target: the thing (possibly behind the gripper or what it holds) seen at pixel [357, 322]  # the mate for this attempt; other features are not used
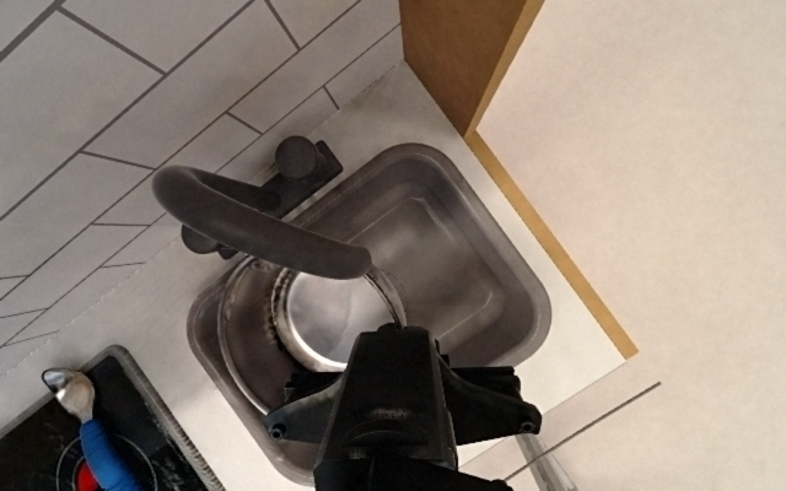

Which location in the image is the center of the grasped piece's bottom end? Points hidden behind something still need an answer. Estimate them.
[339, 313]
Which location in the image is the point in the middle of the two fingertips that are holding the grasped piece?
[403, 336]
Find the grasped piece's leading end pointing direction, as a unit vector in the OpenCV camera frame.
[0.24, -0.21, 0.95]
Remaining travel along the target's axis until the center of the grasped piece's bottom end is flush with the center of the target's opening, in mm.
Hard to tell from this far: roughly 4 to 29 mm. A closer look would settle it.
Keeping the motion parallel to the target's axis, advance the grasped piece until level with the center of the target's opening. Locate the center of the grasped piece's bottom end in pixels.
[343, 309]
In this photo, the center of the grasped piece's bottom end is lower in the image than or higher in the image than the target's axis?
Higher
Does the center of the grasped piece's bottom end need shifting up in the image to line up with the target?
No
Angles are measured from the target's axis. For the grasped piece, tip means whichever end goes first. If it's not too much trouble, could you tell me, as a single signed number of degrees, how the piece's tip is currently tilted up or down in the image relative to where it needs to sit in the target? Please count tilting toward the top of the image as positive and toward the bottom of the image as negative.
+10°
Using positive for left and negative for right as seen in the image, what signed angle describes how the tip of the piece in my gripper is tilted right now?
-9°
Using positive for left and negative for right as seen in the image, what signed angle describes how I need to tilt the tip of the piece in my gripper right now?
9°
